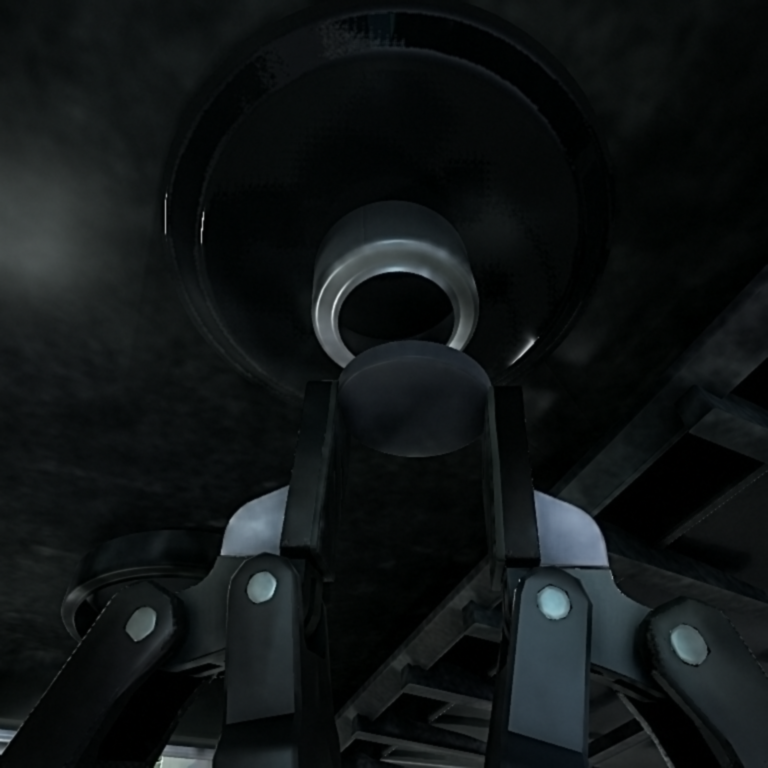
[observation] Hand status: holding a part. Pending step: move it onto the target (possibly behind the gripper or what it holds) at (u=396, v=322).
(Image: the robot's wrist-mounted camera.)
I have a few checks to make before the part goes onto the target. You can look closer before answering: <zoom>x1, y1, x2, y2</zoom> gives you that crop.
<zoom>220, 220, 500, 500</zoom>
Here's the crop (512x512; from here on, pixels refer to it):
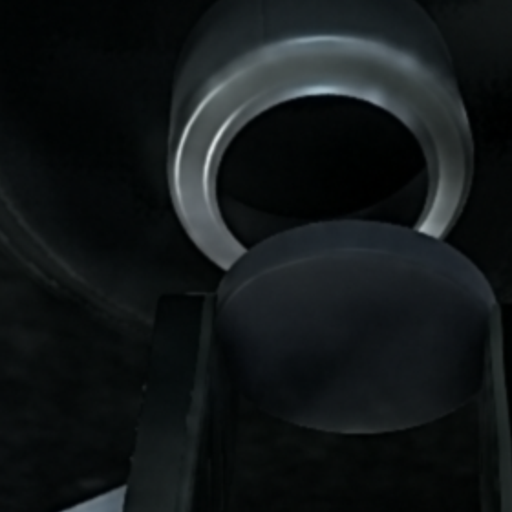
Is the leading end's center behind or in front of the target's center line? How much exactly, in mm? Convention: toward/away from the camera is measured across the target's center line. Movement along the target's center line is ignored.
behind, 1.9 mm
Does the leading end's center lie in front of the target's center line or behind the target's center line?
behind
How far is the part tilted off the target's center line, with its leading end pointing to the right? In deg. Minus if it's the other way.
7.0
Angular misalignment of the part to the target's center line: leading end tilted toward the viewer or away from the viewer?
toward
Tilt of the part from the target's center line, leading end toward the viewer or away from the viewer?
toward
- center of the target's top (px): [323, 188]
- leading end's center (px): [354, 318]
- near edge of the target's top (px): [310, 84]
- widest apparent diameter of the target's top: 226 px
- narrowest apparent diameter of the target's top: 191 px
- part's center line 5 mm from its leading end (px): [353, 349]
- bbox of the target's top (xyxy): [208, 84, 434, 277]
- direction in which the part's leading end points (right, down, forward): [0.06, -0.75, 0.66]
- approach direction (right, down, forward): [-0.04, -0.63, 0.77]
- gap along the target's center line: 27.0 mm
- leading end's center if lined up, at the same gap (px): [336, 308]
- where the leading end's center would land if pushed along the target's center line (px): [338, 197]
